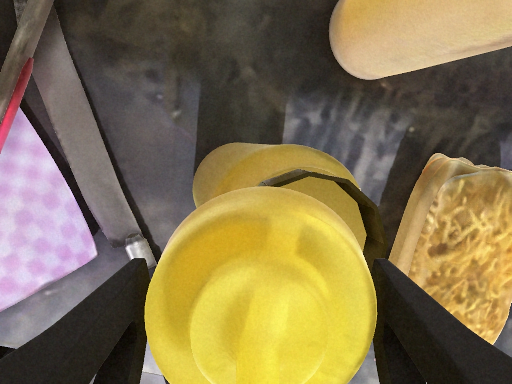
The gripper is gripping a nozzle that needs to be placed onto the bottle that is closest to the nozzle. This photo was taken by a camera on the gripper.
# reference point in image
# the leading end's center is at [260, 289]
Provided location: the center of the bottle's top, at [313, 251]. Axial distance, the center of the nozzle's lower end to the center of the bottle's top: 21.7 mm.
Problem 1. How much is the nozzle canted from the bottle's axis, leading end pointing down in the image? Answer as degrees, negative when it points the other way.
-9.7
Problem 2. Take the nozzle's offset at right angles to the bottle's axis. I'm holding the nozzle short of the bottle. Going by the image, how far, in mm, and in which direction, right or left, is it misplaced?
20.8 mm, left
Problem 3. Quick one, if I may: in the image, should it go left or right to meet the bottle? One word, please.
right
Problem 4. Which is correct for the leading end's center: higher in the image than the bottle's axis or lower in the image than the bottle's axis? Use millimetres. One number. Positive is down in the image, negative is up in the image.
3.3
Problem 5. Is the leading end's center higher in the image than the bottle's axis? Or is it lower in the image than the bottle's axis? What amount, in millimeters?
3.3 mm lower
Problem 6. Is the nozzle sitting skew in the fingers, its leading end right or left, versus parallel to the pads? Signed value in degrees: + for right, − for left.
0.6
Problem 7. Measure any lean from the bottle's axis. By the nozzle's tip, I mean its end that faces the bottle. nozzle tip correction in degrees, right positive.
-11.1
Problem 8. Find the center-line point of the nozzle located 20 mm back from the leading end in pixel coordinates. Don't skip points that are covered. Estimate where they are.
[259, 335]
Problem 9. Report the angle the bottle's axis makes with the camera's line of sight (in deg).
22.5
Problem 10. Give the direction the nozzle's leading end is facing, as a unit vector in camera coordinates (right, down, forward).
[0.03, -0.29, 0.96]
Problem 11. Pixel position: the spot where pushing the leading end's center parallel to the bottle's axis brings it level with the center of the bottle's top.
[248, 265]
